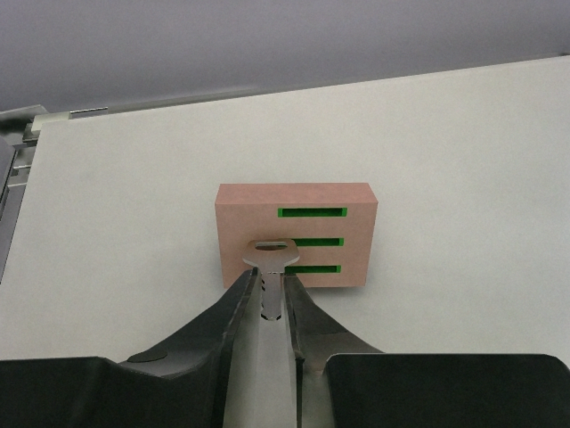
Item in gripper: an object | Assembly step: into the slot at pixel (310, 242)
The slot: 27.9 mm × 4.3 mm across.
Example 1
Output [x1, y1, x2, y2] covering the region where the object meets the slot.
[150, 160, 410, 420]
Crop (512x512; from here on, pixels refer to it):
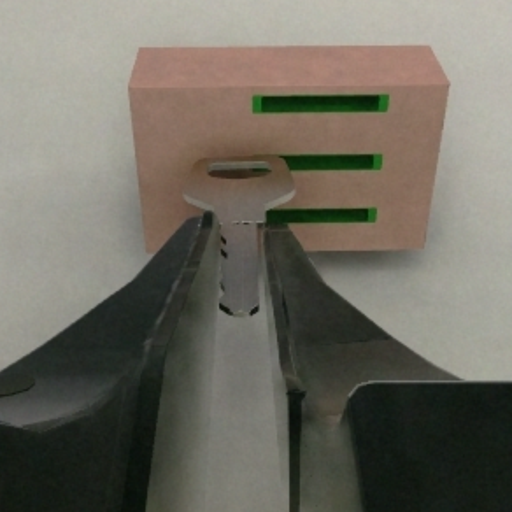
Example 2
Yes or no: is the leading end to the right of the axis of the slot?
no
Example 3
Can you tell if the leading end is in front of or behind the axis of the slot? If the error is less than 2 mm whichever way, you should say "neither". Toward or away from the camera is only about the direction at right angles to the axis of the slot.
in front
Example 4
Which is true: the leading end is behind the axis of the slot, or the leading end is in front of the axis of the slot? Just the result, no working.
in front
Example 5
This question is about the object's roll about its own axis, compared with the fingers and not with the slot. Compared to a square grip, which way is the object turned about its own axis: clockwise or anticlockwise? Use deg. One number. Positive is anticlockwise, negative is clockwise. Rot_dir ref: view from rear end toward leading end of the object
-1
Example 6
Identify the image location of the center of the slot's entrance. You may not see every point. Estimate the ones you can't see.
(317, 162)
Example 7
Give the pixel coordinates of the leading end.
(239, 159)
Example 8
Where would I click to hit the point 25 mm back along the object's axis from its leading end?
(239, 224)
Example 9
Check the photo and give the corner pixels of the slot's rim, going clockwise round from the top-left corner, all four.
(261, 156), (374, 154), (372, 169), (261, 170)
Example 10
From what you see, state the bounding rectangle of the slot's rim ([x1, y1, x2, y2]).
[261, 154, 374, 170]
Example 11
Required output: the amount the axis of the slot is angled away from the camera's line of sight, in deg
35°
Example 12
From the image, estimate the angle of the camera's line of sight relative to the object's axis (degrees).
33°
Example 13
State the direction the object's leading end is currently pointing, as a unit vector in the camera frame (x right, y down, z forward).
[-0.03, -0.48, 0.88]
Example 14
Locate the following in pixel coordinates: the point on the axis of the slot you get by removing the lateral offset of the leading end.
(318, 169)
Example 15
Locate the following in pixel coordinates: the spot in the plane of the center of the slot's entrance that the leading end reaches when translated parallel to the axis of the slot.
(239, 152)
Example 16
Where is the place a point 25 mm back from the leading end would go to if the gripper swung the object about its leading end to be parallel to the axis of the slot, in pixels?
(239, 226)
